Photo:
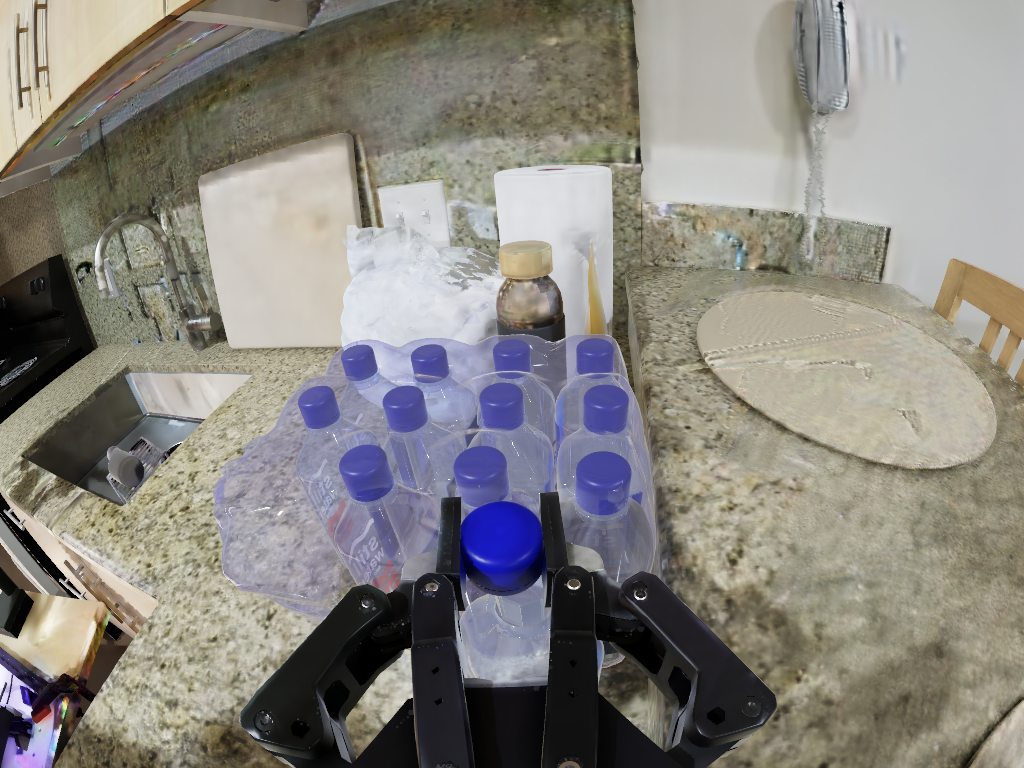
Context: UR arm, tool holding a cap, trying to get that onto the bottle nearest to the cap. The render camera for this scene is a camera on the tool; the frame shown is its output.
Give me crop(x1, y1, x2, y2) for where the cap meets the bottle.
crop(430, 490, 570, 630)
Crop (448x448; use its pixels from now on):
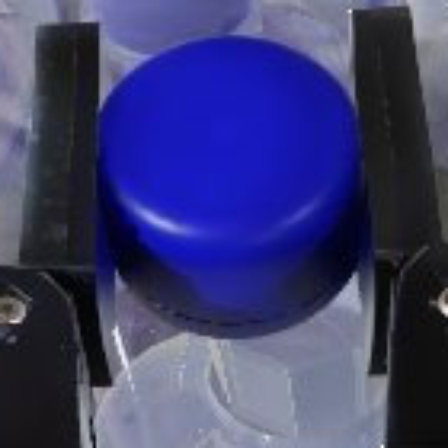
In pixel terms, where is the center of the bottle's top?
(295, 293)
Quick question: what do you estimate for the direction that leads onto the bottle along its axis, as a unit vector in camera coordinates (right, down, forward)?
[0.08, 0.85, 0.52]
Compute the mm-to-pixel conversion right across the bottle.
8.2
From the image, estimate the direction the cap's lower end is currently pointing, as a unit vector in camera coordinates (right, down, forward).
[0.06, 0.80, 0.60]
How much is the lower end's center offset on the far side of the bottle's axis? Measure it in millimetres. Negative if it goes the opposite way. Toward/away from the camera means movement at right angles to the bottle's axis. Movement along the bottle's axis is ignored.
0
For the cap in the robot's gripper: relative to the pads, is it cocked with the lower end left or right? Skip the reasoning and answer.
Right
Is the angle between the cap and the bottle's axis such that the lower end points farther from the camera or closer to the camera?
Farther
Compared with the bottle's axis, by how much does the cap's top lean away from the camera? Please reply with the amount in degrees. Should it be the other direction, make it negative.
-6
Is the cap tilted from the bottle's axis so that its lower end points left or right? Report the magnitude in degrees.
1° left
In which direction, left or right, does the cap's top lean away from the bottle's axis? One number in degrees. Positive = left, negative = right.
-1
